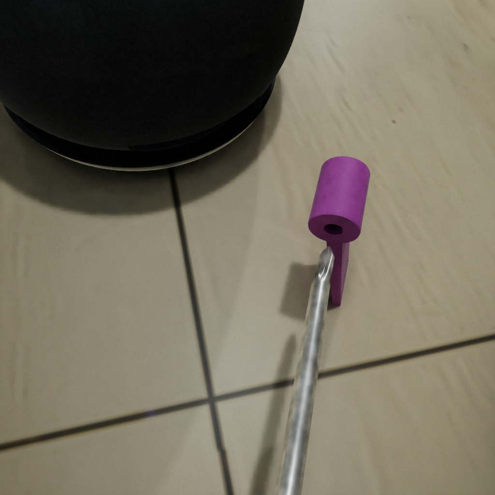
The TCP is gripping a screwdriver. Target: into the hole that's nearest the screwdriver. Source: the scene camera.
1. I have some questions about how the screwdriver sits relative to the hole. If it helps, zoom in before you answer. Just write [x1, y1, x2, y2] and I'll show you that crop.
[260, 170, 400, 310]
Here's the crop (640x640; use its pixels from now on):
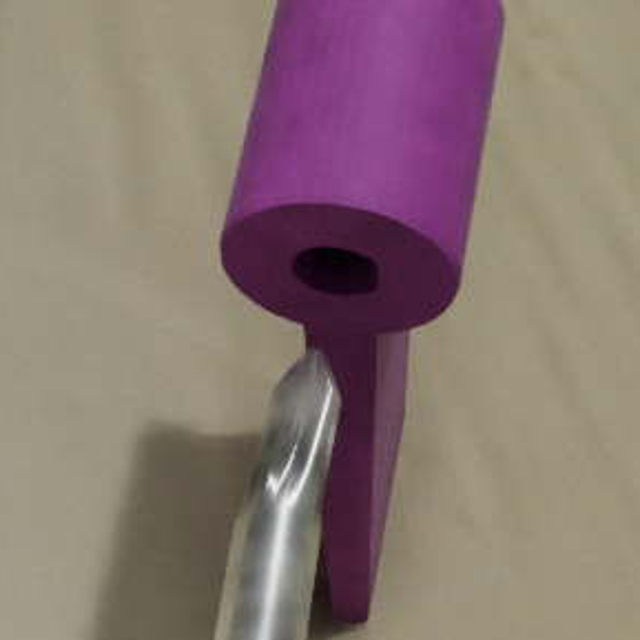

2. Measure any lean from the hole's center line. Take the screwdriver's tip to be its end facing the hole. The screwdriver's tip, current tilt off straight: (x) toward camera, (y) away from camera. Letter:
y

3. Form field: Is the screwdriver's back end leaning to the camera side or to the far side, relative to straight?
The back end leans 12° to the camera side.
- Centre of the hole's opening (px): (336, 271)
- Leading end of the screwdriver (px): (314, 352)
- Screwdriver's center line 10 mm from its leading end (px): (296, 462)
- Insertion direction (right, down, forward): [0.26, -0.85, 0.46]
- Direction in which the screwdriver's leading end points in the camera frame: [0.24, -0.73, 0.64]
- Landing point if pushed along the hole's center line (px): (331, 270)
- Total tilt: 12°
